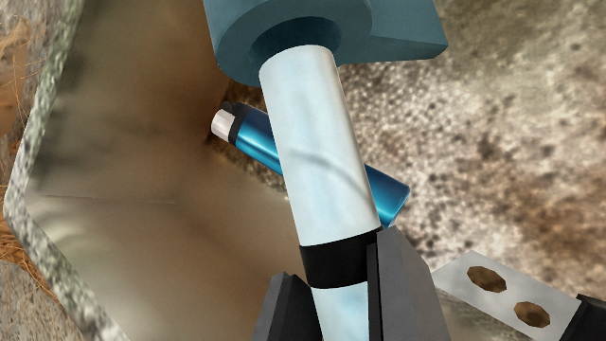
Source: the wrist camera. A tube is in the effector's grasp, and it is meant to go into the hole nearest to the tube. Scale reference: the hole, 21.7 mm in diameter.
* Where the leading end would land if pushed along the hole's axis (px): x=295, y=63
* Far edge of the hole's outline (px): x=301, y=71
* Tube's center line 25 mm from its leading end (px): x=321, y=163
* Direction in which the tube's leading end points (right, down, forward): [-0.25, -0.96, 0.12]
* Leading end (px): x=295, y=66
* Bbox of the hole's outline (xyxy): [248, 16, 342, 74]
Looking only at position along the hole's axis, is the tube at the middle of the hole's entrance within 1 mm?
Yes
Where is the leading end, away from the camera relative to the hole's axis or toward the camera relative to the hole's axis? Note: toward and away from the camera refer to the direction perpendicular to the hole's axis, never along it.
Away
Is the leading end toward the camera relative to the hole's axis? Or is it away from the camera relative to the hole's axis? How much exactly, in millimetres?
Away, 6 mm
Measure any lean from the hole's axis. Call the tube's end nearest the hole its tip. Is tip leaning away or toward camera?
toward
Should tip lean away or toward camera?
away
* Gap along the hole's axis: 1 mm
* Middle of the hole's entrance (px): x=295, y=49
